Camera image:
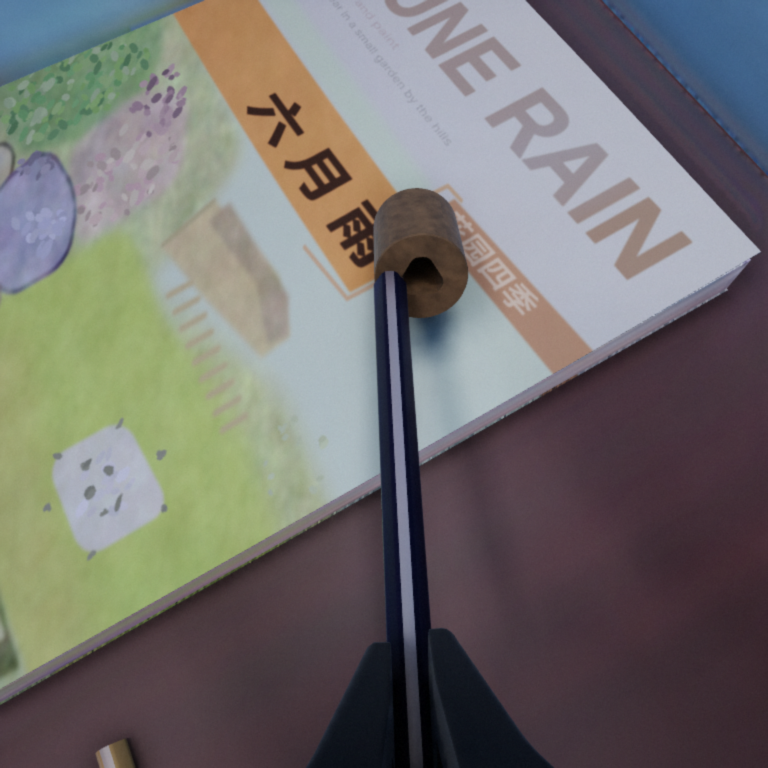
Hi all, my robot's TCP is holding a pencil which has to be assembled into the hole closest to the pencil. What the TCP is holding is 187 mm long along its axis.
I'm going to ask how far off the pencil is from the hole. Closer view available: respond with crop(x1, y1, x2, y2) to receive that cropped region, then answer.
crop(300, 210, 470, 380)
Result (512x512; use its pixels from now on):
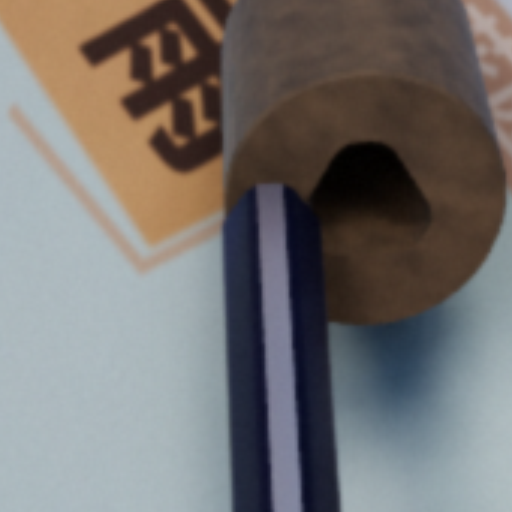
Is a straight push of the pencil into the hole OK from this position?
No. Tilt the pencil's back end 19° nearer to the camera, pivoting on its leading end. Shift the pencil 6.9 mm to the right. Then push it straight in.
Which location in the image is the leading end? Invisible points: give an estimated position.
(270, 218)
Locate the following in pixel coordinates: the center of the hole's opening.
(365, 205)
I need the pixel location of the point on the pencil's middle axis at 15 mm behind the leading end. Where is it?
(279, 381)
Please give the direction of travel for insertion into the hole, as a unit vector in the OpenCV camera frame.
[-0.02, -0.59, 0.81]
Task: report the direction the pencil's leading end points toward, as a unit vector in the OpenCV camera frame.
[-0.04, -0.82, 0.57]
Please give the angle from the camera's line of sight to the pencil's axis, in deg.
47
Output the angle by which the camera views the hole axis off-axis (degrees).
28
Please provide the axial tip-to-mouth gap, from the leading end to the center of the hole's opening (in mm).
1.2
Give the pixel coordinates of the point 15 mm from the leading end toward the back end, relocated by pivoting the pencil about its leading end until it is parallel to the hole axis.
(276, 326)
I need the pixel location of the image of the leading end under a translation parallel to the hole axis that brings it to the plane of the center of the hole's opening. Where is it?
(270, 211)
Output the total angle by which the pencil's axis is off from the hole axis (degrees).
19
